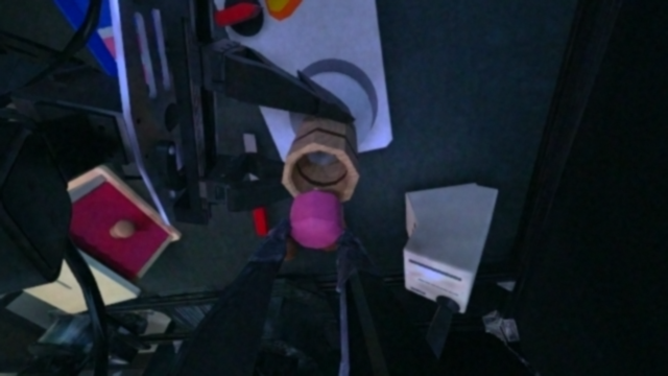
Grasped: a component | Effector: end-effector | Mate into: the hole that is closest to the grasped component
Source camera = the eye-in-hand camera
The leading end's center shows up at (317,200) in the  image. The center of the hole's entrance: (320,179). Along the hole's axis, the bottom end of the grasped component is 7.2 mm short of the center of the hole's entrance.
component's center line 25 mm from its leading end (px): (315,240)
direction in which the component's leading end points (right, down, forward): [0.01, -0.78, 0.63]
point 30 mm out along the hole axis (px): (313,214)
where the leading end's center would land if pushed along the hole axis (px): (319,192)

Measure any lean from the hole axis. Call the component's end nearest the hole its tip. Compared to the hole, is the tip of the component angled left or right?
Left.

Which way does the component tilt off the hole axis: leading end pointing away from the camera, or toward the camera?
toward

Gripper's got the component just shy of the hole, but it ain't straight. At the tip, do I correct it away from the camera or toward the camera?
Away

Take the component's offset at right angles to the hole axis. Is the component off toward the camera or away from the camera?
away from the camera

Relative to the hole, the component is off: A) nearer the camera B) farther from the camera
B
